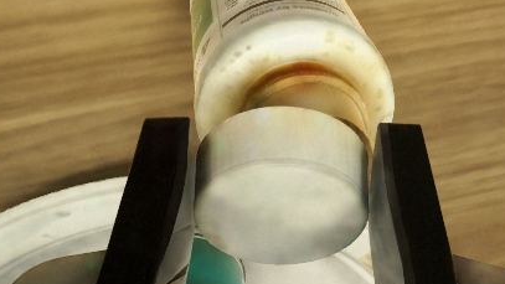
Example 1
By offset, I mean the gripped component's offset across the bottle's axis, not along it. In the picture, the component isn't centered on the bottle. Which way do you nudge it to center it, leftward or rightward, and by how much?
Rightward, 5.2 mm
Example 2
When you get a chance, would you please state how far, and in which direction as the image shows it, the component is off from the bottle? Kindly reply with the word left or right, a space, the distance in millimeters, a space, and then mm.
left 5.2 mm
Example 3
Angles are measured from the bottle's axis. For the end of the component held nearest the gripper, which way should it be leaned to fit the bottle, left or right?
right
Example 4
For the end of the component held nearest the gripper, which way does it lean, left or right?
left
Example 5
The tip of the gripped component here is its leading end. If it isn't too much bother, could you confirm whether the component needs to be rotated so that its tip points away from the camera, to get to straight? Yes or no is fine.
Yes
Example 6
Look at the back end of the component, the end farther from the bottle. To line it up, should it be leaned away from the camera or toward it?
Toward it
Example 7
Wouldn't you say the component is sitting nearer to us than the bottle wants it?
Yes
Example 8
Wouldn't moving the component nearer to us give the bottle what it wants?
No
